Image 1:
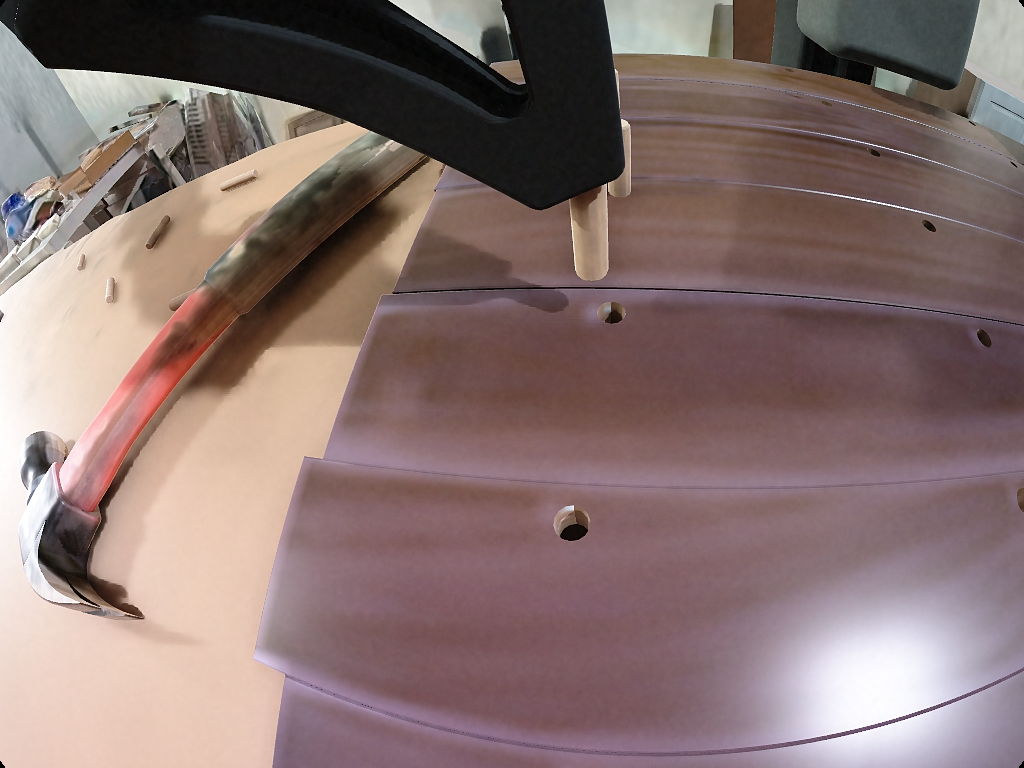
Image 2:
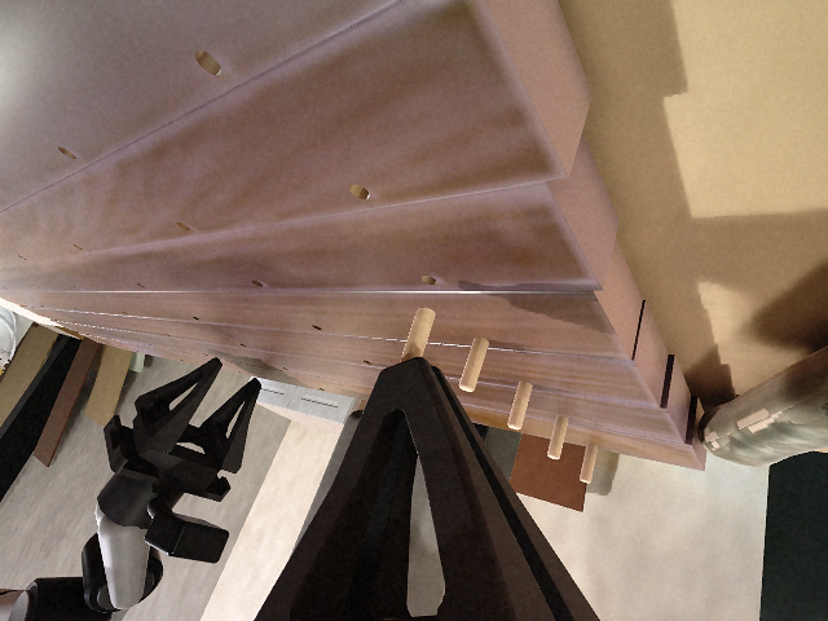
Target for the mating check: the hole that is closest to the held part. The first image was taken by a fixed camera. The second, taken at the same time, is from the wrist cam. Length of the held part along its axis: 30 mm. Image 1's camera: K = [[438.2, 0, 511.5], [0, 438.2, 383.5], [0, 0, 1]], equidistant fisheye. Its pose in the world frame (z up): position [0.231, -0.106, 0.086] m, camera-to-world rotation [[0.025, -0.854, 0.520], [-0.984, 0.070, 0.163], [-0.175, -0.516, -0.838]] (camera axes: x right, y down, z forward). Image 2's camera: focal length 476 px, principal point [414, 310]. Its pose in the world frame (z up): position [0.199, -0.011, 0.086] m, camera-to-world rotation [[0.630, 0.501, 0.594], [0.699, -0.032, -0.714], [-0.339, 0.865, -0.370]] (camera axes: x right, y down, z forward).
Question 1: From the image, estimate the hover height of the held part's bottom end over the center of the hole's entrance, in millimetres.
10.5 mm
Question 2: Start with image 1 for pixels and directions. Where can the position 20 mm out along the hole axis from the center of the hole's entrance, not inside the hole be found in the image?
[610, 229]
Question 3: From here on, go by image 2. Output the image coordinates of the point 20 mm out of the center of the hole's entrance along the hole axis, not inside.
[407, 338]
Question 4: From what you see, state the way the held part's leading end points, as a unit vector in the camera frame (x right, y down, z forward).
[0.31, -0.90, 0.32]
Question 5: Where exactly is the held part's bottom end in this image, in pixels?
[427, 310]
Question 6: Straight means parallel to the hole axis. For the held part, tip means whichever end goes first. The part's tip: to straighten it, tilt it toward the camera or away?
Away, by 3°.
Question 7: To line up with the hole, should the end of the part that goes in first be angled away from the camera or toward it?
away
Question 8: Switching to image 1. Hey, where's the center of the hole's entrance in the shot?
[611, 312]
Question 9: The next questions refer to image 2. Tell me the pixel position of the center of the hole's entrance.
[429, 280]
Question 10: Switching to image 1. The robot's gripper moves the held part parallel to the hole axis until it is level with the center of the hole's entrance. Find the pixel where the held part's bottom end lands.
[593, 311]
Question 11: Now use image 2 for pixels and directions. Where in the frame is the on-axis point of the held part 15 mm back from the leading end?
[411, 357]
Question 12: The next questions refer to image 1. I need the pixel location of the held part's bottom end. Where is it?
[591, 272]
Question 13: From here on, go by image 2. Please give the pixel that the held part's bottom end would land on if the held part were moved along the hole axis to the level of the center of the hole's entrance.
[438, 280]
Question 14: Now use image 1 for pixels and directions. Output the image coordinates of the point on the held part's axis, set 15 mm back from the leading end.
[587, 197]
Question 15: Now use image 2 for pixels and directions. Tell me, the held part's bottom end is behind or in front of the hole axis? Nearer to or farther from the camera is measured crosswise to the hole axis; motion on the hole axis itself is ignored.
In front
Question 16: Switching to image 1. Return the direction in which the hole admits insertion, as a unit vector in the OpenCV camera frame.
[0.18, 0.52, 0.84]
